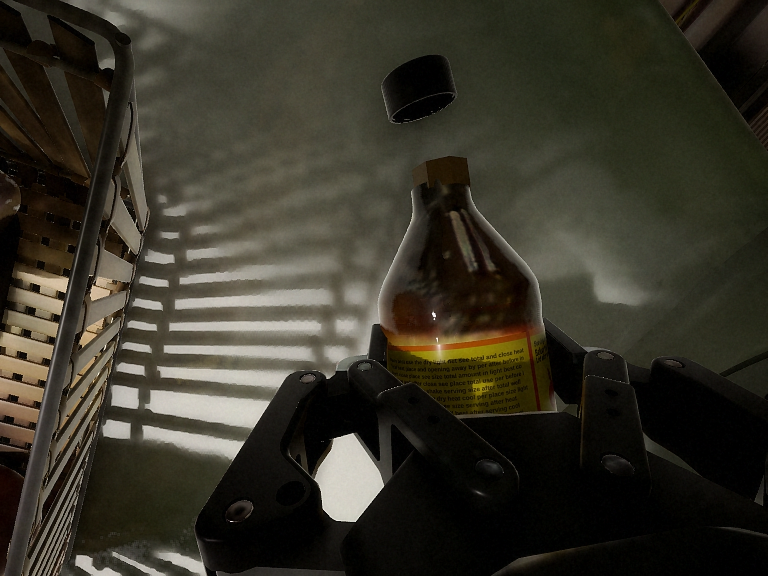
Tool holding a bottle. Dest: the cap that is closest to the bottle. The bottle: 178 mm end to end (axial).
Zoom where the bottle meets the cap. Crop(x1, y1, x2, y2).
crop(260, 0, 630, 370)
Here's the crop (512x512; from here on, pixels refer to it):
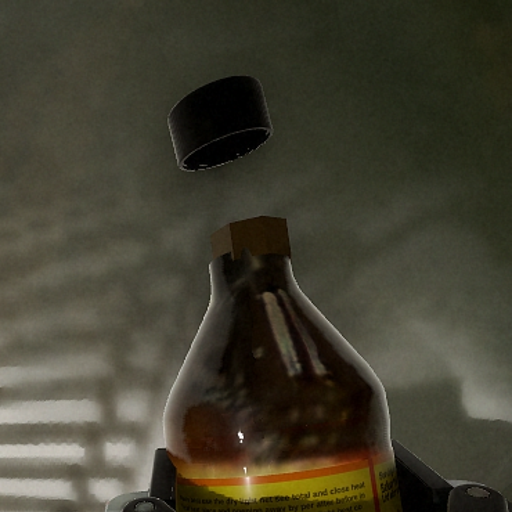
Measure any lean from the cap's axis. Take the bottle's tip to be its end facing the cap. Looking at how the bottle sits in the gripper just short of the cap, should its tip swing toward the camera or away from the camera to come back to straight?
Its tip should swing 12° toward the camera.
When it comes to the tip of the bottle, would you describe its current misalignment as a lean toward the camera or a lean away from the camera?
Away
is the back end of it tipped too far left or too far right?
left
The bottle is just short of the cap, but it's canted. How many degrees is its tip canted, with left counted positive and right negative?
-6°
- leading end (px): (248, 231)
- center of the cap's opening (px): (225, 150)
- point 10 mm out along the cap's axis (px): (233, 182)
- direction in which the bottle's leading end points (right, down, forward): [-0.14, -0.99, 0.03]
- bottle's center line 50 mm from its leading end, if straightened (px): (286, 378)
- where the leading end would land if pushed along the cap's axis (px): (227, 149)
